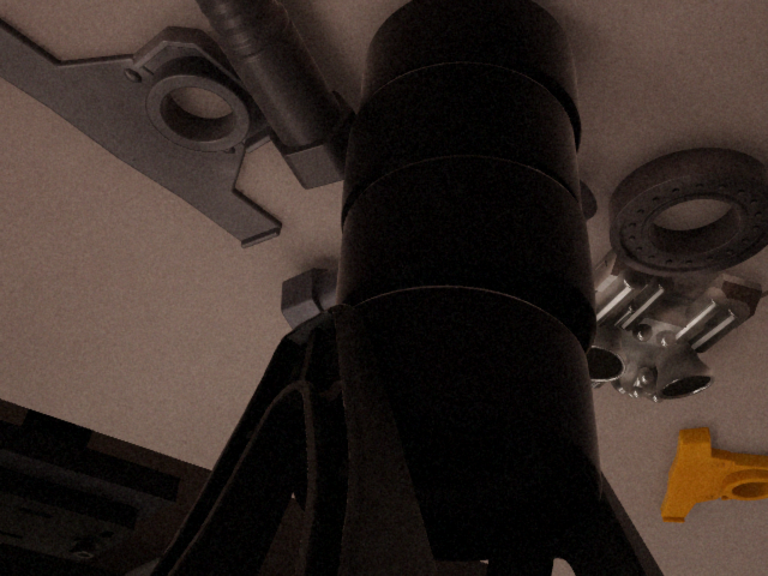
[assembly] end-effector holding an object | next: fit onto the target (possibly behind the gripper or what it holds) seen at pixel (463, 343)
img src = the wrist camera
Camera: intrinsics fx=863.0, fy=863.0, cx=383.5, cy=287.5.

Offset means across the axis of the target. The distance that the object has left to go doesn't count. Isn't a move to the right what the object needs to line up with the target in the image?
Yes

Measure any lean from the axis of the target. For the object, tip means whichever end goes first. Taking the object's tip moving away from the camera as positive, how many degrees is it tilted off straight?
4.8°

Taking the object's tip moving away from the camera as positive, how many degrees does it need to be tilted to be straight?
-4.8°

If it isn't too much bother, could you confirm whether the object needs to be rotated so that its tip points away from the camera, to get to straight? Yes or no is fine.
No

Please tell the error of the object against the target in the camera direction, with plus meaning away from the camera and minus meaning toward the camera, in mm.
-4.3 mm

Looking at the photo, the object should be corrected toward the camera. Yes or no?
No
